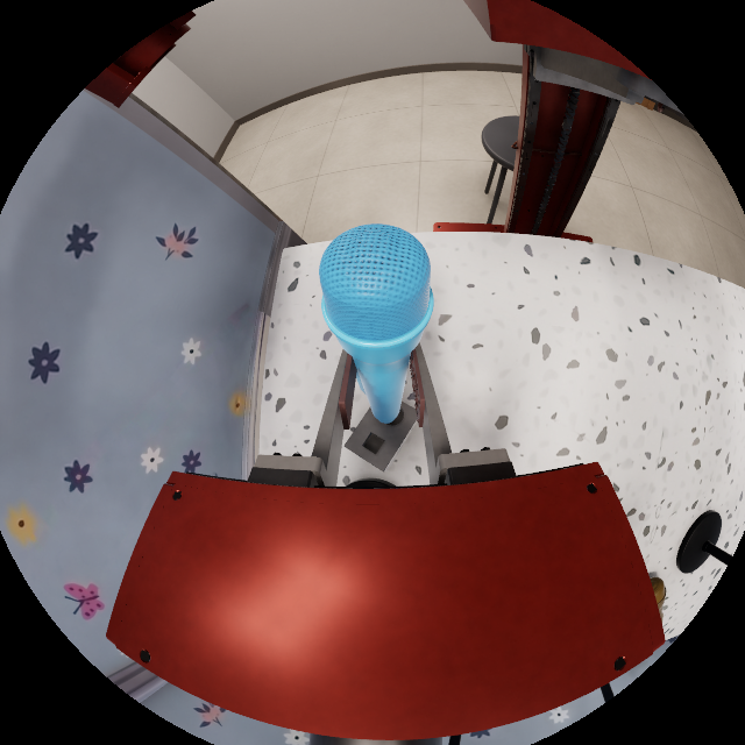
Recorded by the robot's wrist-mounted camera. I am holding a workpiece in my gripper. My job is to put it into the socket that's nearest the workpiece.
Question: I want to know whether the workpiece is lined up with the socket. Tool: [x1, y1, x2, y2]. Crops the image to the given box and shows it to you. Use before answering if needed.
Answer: [340, 350, 460, 470]
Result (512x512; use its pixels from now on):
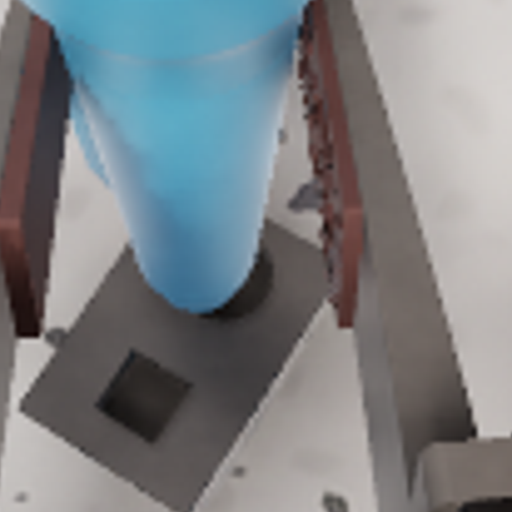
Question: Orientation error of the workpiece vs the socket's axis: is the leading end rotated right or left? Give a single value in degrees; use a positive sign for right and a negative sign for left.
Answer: -1.1
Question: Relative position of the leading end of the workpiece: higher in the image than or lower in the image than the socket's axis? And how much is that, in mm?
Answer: 0 mm
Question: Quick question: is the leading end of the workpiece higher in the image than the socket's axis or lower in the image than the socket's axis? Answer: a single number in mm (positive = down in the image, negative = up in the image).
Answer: 0
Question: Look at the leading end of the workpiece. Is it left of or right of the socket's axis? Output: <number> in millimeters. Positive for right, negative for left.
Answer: -7
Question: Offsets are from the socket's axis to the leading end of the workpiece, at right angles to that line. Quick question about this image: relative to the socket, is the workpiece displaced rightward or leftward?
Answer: It's displaced leftward.
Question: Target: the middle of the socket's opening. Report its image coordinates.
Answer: x=223, y=272
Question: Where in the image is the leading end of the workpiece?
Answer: x=198, y=270
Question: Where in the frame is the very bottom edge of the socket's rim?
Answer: x=224, y=320
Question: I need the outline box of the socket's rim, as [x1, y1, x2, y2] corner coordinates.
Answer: [174, 225, 273, 320]
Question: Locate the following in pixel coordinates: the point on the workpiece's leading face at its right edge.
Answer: x=241, y=269
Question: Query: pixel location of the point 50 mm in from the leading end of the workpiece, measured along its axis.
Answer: x=193, y=212
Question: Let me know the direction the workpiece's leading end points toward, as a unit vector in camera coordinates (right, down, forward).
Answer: [0.07, 0.40, 0.92]
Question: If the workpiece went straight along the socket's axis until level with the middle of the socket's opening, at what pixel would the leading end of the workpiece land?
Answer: x=198, y=274
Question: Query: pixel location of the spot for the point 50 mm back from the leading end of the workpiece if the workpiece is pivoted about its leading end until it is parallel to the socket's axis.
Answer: x=189, y=215
